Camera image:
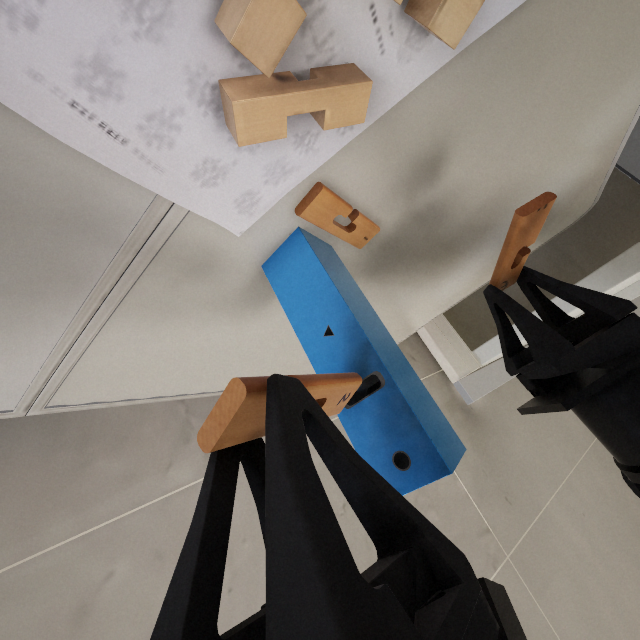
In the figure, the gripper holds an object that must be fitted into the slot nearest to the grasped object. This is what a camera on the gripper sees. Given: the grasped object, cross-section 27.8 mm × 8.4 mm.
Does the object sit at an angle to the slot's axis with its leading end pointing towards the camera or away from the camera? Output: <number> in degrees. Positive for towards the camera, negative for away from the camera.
-4
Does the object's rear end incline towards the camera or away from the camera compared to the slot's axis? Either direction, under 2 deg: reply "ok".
Towards
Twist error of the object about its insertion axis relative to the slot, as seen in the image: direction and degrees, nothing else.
counterclockwise 19°
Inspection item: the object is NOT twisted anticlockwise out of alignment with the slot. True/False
False
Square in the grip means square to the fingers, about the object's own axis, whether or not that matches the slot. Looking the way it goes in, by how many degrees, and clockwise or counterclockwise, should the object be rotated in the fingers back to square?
It should be rotated 21° clockwise back to square.
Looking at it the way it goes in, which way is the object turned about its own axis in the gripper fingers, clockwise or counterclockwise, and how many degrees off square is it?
21° counterclockwise
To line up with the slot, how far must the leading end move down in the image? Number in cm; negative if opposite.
0.02
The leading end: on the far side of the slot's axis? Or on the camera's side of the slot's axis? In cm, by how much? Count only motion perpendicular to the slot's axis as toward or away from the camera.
Camera's side, 0.02 cm
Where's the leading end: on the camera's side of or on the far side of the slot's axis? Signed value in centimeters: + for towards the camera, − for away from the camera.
0.02
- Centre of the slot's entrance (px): [361, 390]
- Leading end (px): [345, 393]
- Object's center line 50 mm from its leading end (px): [296, 402]
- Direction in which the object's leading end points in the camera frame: [0.50, 0.13, 0.85]
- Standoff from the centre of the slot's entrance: 2.17 cm
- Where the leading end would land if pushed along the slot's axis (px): [361, 390]
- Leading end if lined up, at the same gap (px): [345, 393]
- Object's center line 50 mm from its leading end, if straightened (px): [290, 405]
